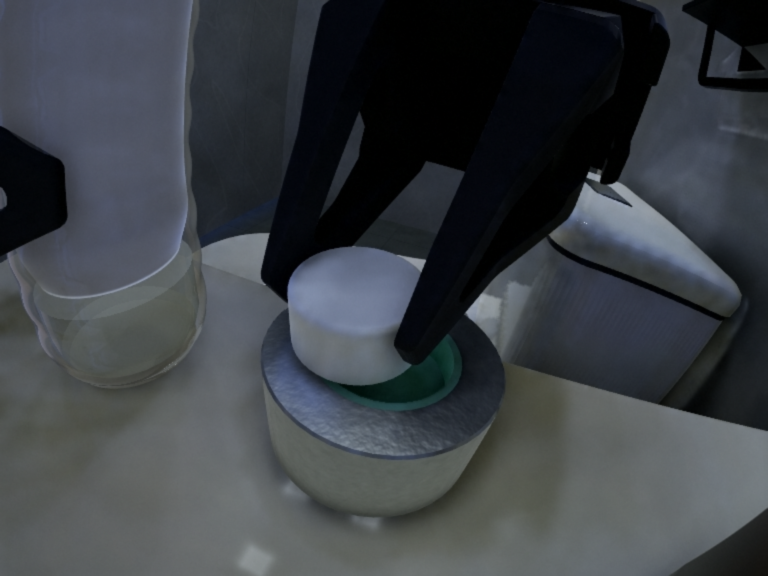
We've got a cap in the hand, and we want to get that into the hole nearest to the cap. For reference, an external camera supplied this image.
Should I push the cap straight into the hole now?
Not yet. Swing the cap's upper end 2.3° right and 5.6° to the far side, pivoting on its lower end. Move the cap 7.8 mm right. Then push it straight in.
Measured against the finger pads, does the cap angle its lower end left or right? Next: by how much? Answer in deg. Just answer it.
0.5° left
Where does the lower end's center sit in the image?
x=356, y=333
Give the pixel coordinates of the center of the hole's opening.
x=387, y=349
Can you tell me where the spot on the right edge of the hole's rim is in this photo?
x=454, y=359
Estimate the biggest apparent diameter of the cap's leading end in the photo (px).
131
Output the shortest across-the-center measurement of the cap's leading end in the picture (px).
93
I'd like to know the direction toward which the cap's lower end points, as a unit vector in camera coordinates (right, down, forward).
[-0.09, 0.79, 0.61]
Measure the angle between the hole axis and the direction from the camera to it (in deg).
48.6
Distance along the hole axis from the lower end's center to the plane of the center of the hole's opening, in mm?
3.4 mm
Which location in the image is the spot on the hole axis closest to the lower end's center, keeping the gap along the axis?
x=389, y=338
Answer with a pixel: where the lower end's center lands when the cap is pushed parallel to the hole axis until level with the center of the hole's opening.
x=355, y=344
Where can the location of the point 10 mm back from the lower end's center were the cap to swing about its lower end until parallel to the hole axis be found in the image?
x=361, y=298
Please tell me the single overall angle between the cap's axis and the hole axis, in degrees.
6.0
